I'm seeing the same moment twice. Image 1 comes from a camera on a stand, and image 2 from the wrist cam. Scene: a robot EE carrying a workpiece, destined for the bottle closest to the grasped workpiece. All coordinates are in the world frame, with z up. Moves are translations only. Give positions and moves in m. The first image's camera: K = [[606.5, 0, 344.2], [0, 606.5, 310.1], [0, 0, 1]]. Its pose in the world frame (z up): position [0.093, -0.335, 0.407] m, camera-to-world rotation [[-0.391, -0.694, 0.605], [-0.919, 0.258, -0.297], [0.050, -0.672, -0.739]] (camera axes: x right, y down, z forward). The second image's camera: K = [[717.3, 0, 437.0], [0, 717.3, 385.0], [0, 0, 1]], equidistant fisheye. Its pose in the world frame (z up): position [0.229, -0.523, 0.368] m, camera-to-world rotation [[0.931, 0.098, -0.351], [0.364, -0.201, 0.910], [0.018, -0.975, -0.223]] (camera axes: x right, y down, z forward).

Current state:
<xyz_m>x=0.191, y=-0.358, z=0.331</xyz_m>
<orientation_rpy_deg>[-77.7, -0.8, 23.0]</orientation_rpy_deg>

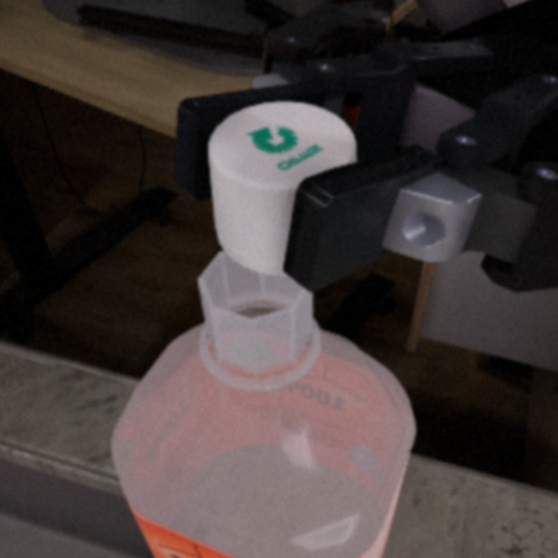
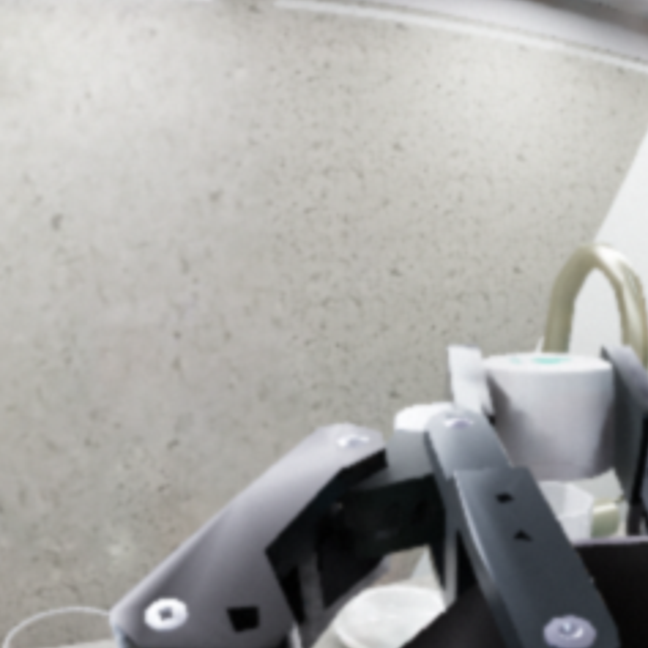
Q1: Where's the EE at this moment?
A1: x=0.191, y=-0.358, z=0.331
